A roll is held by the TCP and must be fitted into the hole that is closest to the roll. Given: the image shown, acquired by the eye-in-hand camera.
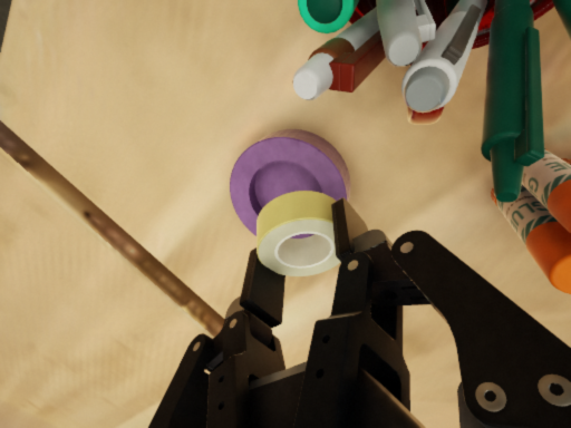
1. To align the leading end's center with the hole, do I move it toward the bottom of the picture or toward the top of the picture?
Down
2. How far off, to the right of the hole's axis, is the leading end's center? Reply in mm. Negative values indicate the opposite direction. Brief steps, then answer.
Leading end at x=300, y=222, hole at x=285, y=198
Gap along the axis ≈ 41.8 mm
Pushed straight in, it lands at x=316, y=192
Its miss has a component of 31.3 px to the right
Scale that way ≈ 1.52 px/mm
Offset = 31.3 / 1.52 = 20.6 mm
So: +20.6
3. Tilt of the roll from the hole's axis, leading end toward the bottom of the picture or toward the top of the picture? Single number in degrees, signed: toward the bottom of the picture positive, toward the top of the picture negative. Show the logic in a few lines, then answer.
Leading end at x=300, y=222
10 mm back along its center line: x=302, y=237
If it were straight, that would be at x=295, y=232
The difference has a component of 5.6 px toward the bottom of the picture
At about 1.75 px/mm, that's 5.6 / 1.75 = 3.2 mm
Its rear end leans asin(3.2 / 10) = 19° that way, so its leading end points toward the top of the picture
So: -19
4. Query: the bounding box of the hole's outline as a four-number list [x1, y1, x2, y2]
[248, 160, 323, 232]
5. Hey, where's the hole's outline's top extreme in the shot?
x=285, y=160
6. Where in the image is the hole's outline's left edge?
x=248, y=193
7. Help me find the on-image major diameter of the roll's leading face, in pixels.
88 px
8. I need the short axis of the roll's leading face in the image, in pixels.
59 px
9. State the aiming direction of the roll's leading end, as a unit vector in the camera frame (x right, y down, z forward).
[-0.07, -0.72, 0.69]
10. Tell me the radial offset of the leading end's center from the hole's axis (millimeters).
21.7 mm
